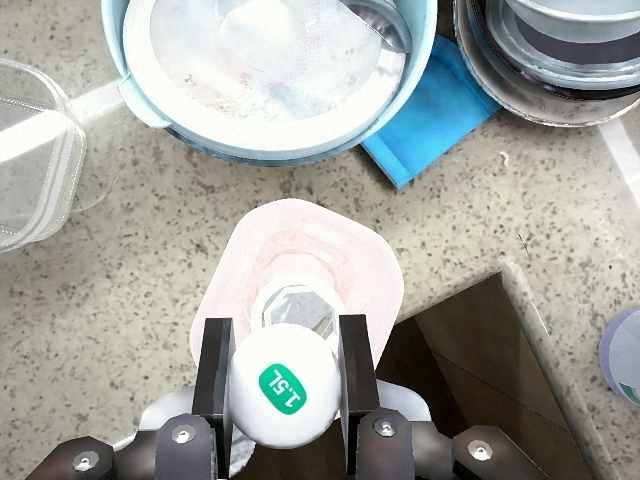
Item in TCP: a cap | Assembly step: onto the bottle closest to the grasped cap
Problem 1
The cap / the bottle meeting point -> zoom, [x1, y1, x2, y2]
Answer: [190, 220, 450, 480]
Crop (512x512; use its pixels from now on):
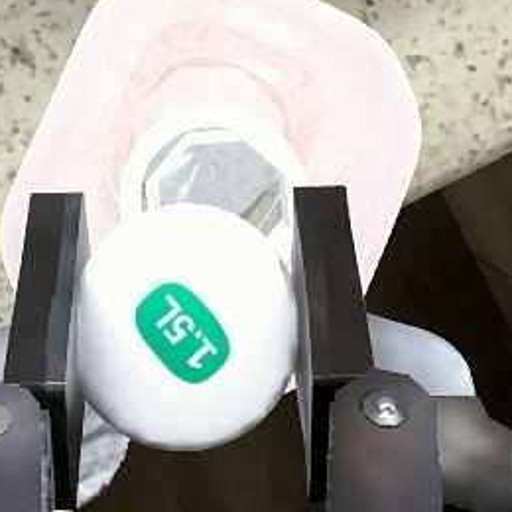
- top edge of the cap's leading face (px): (187, 201)
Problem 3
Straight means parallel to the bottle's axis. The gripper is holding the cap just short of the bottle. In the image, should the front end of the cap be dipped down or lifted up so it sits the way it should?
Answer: up
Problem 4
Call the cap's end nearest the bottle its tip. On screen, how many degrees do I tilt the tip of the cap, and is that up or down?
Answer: 2°, up
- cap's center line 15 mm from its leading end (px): (184, 328)
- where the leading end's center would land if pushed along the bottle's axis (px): (188, 289)
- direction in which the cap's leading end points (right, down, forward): [-0.04, 0.08, 1.00]
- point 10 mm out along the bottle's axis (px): (223, 212)
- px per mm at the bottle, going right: 6.2
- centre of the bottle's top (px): (222, 206)
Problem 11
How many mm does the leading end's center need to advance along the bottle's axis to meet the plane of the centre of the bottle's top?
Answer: Can't tell exactly from nearly end-on: probably 13 to 34 mm. A look from the side would help.
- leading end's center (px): (186, 313)
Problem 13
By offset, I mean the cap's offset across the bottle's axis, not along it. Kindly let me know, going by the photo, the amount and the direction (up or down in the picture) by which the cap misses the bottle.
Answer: Down, 13 mm
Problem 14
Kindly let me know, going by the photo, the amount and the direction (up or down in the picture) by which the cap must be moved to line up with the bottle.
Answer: Up, 13 mm
